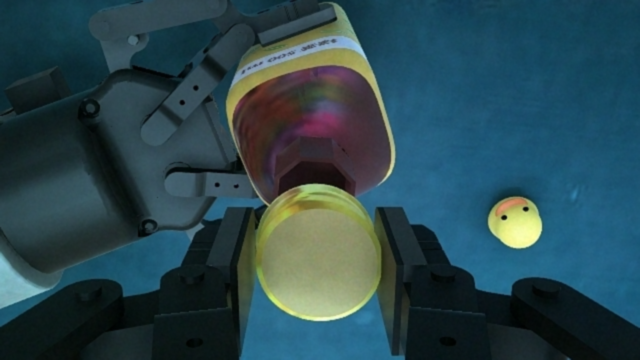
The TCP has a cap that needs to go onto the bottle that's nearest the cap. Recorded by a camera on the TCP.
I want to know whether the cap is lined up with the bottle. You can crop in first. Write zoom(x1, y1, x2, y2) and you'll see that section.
zoom(220, 120, 460, 360)
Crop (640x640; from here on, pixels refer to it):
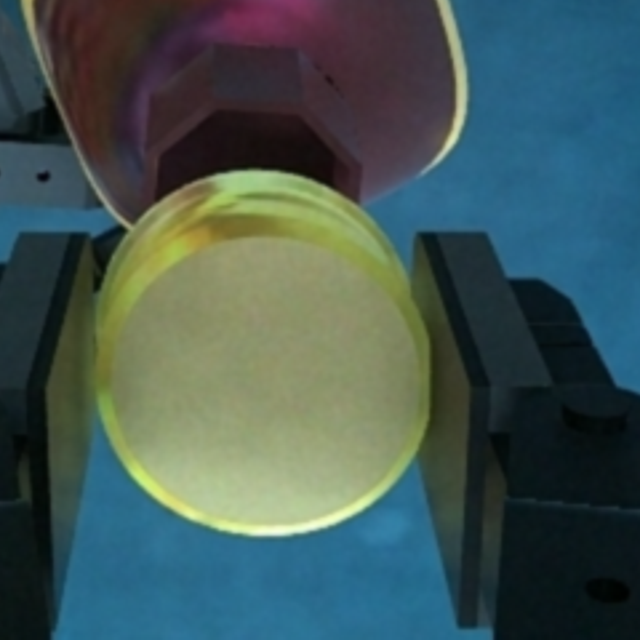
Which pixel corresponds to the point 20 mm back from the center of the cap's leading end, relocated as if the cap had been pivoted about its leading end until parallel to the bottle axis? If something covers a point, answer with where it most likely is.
(260, 427)
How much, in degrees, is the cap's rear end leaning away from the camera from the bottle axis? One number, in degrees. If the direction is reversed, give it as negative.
-15.5
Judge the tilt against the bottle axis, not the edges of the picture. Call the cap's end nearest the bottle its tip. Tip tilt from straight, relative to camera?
15.5° away from the camera.
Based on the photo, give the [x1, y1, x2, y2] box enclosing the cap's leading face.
[97, 169, 412, 470]
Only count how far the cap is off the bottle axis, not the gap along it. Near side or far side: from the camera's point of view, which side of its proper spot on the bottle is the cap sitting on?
Far side
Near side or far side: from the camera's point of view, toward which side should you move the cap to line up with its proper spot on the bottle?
Near side
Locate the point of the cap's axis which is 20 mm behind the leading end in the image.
(259, 375)
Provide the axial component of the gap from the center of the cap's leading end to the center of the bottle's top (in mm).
24.8 mm
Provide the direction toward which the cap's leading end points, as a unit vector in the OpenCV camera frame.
[-0.03, -0.15, 0.99]
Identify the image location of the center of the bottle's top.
(250, 201)
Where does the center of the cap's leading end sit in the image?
(255, 322)
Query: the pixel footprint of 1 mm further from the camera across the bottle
7.6
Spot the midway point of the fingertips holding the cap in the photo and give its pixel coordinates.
(253, 346)
